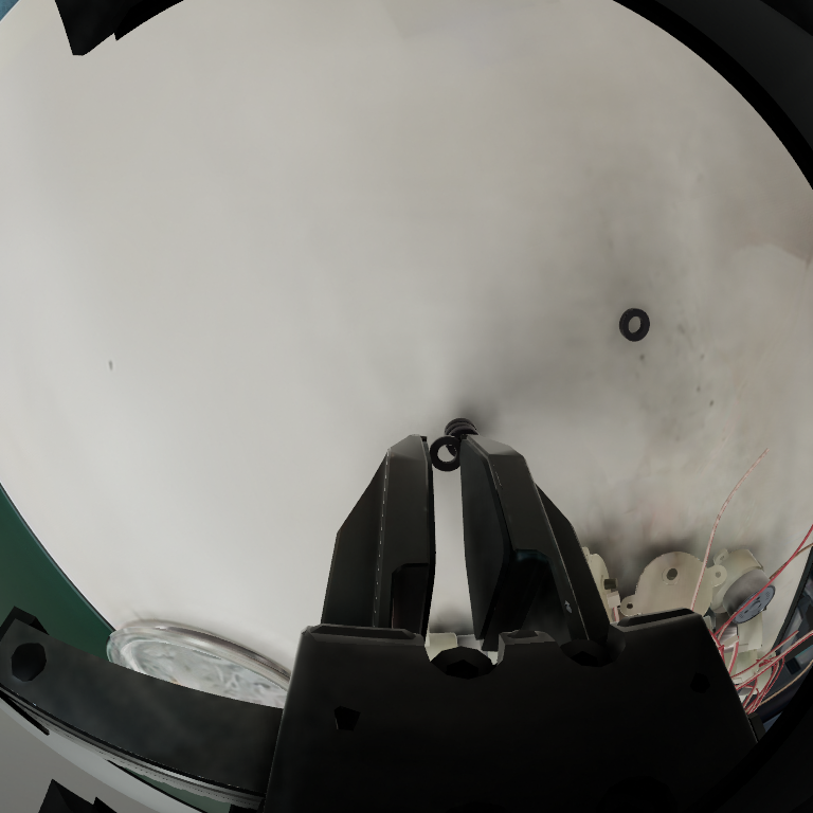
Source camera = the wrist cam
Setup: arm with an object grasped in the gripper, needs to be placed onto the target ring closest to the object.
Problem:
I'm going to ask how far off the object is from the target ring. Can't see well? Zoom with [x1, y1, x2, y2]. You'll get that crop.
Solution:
[370, 390, 490, 510]
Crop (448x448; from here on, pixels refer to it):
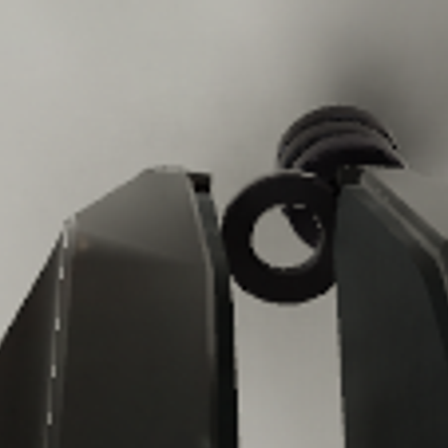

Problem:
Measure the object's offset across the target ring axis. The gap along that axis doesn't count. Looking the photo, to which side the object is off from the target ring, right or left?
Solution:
Left

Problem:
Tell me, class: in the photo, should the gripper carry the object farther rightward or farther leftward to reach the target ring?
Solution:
It should carry it farther rightward.

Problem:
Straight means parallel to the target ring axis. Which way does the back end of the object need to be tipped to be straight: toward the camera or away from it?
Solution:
The back end needs to be tipped away from the camera.

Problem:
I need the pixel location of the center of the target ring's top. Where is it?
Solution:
[351, 204]

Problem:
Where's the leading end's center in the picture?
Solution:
[285, 234]

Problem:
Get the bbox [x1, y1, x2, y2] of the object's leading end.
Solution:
[218, 169, 351, 297]

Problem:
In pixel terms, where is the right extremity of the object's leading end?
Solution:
[351, 222]

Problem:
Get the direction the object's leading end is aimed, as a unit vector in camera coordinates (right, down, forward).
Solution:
[0.02, -0.12, 0.99]

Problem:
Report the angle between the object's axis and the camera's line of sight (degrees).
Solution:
13.8°

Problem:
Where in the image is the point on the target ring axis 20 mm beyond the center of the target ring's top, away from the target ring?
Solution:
[382, 357]

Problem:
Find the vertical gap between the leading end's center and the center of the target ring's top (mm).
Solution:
3.2 mm

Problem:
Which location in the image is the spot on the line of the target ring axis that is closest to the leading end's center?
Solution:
[355, 225]

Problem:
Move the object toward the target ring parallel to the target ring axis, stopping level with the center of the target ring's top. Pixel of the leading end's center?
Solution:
[282, 212]

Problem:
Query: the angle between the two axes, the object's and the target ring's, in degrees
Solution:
16.5°
